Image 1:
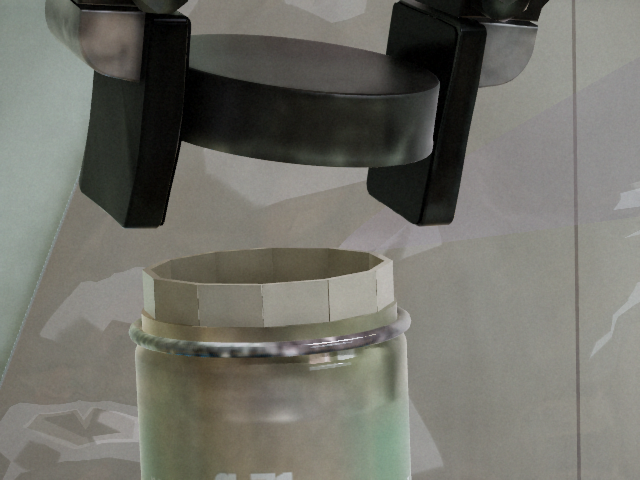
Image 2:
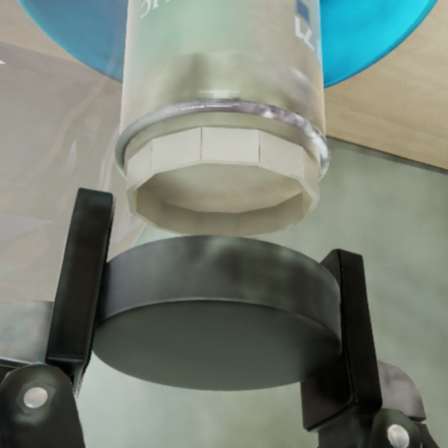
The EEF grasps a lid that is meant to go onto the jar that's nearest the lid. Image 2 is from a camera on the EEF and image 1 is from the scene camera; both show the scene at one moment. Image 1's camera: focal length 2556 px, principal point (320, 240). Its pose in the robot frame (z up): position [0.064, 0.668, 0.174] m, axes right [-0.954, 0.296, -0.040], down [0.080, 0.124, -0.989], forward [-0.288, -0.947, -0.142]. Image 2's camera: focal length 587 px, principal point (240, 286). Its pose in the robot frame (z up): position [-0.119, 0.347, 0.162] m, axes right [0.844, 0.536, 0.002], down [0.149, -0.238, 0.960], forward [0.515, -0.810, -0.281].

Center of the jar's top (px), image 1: (267, 265)
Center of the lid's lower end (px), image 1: (289, 132)
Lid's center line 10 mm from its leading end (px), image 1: (295, 76)
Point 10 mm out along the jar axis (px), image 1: (264, 208)
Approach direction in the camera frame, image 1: [0.04, 0.99, 0.14]
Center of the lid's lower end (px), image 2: (218, 298)
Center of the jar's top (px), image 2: (222, 206)
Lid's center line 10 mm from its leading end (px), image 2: (216, 343)
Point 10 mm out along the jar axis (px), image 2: (222, 247)
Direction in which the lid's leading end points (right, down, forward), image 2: [0.02, -0.89, 0.46]
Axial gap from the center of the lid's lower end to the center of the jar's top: 23.6 mm
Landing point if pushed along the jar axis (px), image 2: (219, 194)
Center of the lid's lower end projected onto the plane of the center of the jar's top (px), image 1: (294, 266)
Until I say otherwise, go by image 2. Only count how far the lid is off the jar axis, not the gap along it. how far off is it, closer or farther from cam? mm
closer, 6.0 mm
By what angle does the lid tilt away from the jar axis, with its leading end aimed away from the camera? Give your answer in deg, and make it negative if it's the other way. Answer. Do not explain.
11
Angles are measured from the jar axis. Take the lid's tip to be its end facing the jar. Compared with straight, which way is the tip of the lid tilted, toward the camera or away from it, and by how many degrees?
Away from the camera, 11°
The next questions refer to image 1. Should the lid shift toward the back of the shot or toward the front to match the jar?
Toward the back
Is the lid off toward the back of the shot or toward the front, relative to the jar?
Toward the front
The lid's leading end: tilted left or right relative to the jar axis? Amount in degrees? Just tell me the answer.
Left, 9 degrees
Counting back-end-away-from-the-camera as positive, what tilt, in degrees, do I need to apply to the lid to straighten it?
6 degrees
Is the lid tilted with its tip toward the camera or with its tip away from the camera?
It's tilted 6° with its tip away from the camera.
